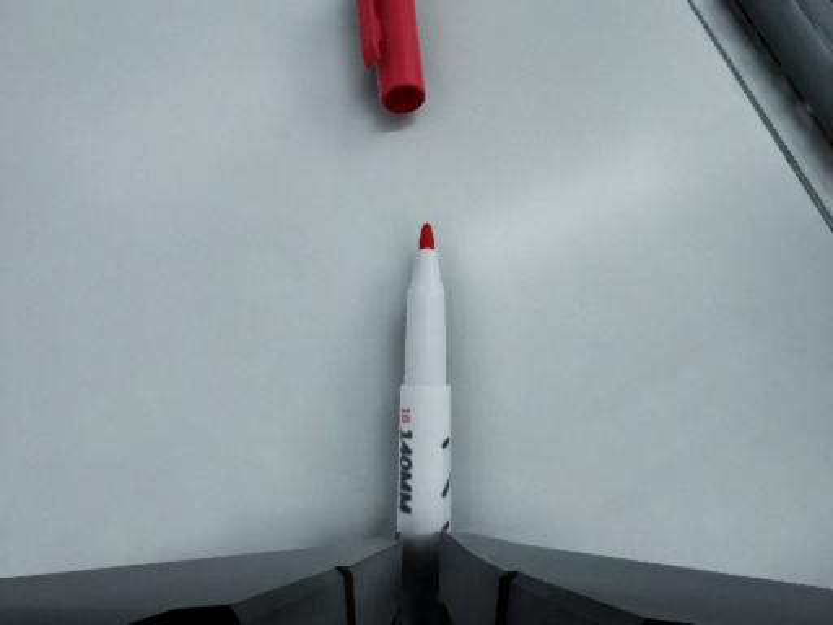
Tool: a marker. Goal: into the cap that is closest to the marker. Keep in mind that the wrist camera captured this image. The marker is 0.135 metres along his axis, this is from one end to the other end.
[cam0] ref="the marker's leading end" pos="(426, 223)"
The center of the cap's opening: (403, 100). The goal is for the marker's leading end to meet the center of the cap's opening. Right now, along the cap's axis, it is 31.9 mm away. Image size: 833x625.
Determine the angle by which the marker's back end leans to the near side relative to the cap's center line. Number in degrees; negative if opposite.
4.2

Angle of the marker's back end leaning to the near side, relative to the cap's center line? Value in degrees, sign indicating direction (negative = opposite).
4.2

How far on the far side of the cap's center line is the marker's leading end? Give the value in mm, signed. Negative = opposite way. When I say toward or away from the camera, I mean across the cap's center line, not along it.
-2.7

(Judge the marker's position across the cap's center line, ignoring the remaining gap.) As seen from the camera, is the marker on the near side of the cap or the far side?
near

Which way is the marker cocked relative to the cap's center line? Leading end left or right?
right

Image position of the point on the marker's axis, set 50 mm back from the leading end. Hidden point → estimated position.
(424, 461)

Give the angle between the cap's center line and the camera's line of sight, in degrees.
53.8°

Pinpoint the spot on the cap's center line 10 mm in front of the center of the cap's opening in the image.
(408, 139)

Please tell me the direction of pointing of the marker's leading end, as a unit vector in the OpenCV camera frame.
[0.01, -0.98, 0.18]

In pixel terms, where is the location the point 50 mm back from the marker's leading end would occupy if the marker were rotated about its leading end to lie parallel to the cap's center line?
(457, 455)

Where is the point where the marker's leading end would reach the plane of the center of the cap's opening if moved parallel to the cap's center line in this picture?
(409, 91)
